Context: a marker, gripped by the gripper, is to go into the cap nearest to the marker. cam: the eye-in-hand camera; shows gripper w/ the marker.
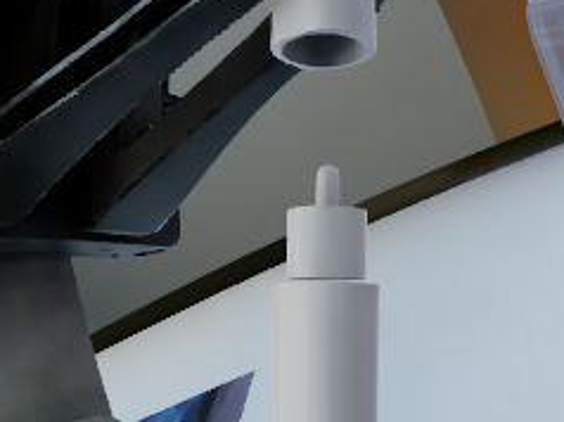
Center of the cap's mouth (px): (323, 51)
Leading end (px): (328, 165)
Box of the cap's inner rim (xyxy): [281, 33, 366, 66]
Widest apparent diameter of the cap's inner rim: 84 px
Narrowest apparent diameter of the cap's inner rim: 33 px
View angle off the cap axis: 65 degrees
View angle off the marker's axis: 77 degrees
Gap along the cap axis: 15 mm
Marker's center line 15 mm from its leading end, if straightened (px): (329, 278)
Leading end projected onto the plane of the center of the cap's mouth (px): (328, 58)
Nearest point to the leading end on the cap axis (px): (323, 160)

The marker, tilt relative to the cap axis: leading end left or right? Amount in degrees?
1 degree right

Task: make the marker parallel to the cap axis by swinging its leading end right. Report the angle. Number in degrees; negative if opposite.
-1

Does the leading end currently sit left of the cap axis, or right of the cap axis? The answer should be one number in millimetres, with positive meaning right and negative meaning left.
+1

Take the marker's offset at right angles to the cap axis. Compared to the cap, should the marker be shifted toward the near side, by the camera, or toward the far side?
Toward the near side, 2 mm.

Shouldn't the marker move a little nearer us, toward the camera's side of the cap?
Yes
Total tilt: 1 degree
